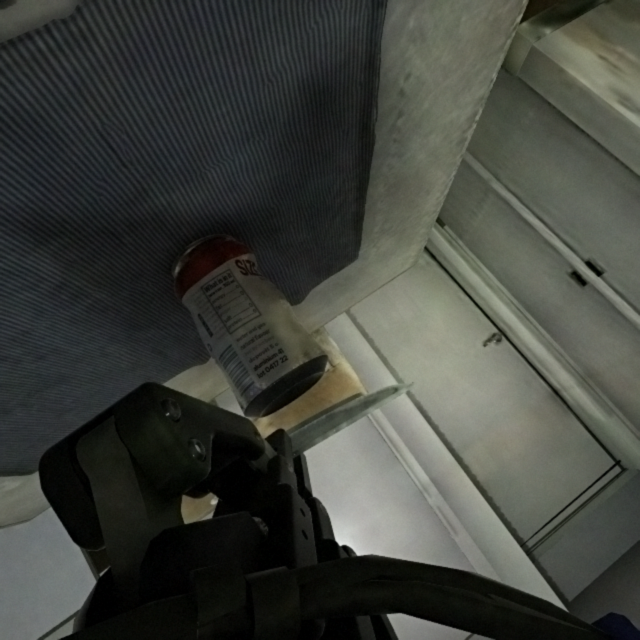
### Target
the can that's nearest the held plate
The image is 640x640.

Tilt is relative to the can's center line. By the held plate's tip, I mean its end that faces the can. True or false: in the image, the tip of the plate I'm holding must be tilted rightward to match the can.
False
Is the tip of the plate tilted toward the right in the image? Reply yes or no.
yes
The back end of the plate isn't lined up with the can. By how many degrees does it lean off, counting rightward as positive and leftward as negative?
-6°
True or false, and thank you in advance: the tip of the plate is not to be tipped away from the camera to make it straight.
False
